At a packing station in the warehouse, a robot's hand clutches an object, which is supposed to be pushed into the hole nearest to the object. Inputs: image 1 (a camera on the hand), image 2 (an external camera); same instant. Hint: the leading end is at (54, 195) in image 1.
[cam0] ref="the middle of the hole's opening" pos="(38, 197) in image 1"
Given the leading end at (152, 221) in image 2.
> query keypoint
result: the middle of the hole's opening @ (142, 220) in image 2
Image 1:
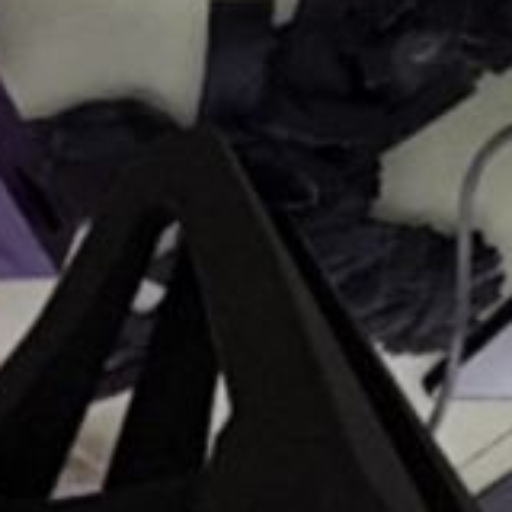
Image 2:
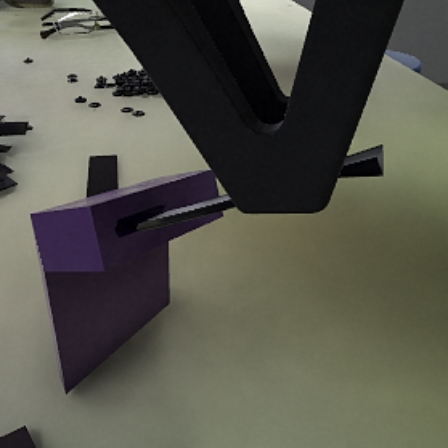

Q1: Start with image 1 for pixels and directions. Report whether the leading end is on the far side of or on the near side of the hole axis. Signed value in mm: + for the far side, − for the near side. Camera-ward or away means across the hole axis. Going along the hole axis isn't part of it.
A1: 0.5
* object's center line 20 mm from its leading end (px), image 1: (147, 188)
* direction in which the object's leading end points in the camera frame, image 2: [-0.78, 0.24, 0.58]
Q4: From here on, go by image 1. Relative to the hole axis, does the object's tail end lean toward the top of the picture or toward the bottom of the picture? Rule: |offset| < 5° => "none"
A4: none
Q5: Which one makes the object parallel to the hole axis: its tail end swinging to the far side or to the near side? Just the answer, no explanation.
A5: far side
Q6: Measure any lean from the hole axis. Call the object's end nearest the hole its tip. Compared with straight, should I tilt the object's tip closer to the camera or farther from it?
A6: Closer to the camera.
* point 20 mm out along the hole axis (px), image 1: (140, 188)
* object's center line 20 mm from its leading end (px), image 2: (232, 198)
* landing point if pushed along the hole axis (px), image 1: (40, 196)
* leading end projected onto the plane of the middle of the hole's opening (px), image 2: (142, 222)
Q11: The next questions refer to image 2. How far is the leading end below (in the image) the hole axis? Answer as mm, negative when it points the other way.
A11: 0.5
